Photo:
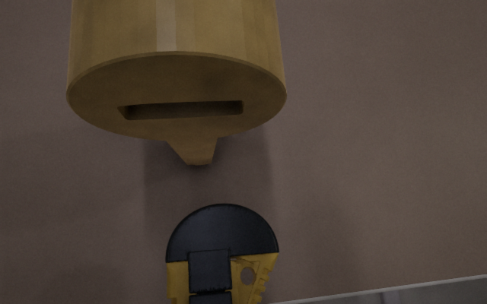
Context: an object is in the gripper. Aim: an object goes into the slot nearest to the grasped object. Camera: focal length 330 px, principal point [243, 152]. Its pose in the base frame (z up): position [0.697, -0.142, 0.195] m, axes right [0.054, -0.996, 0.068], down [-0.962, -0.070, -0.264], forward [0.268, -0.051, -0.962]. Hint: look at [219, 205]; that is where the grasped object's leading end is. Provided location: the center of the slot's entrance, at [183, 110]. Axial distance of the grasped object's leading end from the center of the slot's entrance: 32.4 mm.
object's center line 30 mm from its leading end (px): [225, 292]
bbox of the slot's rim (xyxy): [114, 99, 245, 120]
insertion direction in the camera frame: [-0.08, -0.96, 0.26]
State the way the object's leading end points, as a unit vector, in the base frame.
[0.98, 0.14, -0.12]
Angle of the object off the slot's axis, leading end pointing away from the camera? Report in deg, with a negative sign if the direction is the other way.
7
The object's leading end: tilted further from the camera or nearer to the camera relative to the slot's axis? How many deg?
further, 7 degrees
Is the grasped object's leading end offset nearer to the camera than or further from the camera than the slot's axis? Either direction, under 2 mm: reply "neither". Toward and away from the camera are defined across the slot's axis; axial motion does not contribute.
further
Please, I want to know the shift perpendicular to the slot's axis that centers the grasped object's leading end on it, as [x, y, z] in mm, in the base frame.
[-1.4, 10.7, 15.7]
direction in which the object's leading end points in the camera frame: [-0.09, -0.92, 0.37]
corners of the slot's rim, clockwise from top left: [114, 105], [245, 99], [242, 114], [126, 120]
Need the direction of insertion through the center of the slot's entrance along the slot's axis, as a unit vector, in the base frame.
[0.99, 0.13, 0.00]
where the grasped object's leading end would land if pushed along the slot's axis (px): [214, 124]
